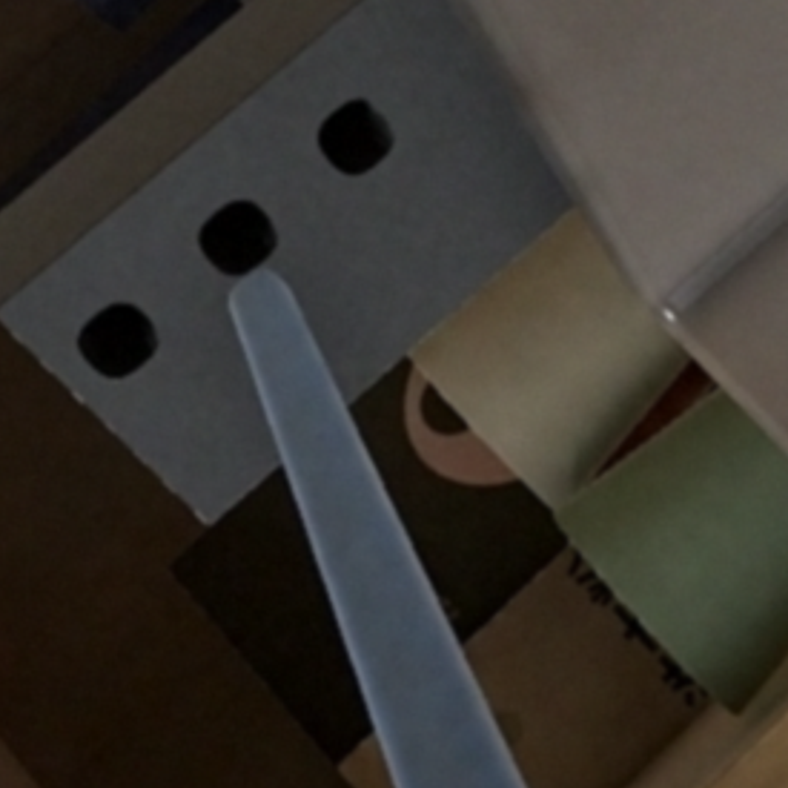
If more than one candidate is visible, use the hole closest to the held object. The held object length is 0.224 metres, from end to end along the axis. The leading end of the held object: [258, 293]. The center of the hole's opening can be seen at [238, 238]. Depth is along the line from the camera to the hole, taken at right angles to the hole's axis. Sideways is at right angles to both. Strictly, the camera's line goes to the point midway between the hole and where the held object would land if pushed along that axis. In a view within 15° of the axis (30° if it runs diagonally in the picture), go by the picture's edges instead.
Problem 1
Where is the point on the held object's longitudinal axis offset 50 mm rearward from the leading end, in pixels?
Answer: [397, 633]
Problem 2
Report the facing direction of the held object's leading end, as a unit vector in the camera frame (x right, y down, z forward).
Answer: [-0.31, -0.35, 0.89]
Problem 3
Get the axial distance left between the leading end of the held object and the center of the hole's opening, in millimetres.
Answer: 24.1 mm
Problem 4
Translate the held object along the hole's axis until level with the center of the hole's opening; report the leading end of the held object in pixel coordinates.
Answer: [208, 210]
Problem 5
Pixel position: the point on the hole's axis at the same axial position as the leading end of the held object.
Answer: [291, 324]
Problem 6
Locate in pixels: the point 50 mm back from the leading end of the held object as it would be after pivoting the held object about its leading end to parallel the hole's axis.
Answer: [422, 570]
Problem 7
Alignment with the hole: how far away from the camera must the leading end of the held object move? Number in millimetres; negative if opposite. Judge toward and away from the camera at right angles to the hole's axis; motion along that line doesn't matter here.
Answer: 4.0
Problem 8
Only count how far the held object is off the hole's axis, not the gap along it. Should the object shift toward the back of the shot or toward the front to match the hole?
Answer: Toward the back
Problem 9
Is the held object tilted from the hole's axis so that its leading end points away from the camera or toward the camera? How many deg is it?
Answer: Toward, 3 degrees
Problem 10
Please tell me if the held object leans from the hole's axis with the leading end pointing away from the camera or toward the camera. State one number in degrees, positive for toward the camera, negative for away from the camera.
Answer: 3
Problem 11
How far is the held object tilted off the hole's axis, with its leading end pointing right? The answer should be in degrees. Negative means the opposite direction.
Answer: 4
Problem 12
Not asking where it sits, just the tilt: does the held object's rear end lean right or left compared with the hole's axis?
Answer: Left
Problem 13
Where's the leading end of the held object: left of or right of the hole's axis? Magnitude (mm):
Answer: Left, 1.0 mm
